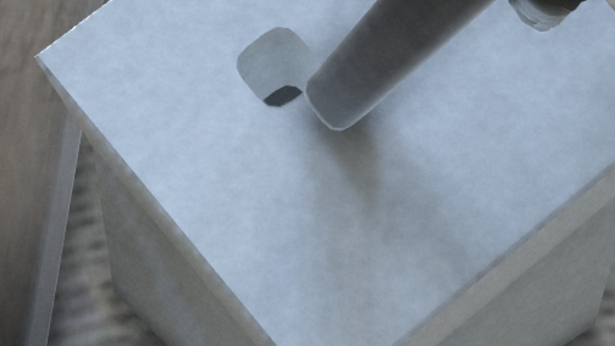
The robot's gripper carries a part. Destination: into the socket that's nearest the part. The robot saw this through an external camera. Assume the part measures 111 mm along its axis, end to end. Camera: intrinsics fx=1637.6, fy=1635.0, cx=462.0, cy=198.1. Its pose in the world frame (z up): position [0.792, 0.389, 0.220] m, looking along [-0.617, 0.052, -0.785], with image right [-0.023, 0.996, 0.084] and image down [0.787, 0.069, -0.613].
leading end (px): (338, 96)
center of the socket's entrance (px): (278, 66)
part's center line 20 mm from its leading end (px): (375, 58)
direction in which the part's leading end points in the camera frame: [-0.27, 0.13, 0.95]
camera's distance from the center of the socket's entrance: 19.4 cm
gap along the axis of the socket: 3.3 mm
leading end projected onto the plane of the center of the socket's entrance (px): (338, 104)

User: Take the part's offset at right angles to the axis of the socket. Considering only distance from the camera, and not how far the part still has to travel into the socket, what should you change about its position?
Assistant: Move it farther from the camera

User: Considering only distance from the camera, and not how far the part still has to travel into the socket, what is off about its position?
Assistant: It is too close to the camera

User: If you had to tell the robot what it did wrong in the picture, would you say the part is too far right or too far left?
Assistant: I'd say it's too far right.

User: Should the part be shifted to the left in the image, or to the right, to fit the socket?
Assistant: It should be shifted to the left.

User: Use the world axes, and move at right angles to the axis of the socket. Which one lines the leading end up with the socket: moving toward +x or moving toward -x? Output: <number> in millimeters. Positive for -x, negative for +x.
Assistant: 3.6

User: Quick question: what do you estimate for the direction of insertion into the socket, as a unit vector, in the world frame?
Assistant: [-0.44, 0.00, -0.90]

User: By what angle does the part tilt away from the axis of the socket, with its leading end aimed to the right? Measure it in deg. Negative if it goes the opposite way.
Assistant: -11.2

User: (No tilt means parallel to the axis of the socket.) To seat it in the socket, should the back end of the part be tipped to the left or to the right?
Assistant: left

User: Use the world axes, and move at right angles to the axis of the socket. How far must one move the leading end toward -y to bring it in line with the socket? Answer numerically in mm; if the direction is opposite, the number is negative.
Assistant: 7.3

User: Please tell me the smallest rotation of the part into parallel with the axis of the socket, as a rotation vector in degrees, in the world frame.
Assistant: [11, -3, -5]

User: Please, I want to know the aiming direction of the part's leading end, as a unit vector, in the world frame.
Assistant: [-0.48, -0.21, -0.85]

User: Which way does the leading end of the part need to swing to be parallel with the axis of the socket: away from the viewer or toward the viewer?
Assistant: toward

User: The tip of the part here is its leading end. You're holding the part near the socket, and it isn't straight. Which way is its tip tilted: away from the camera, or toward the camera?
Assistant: away
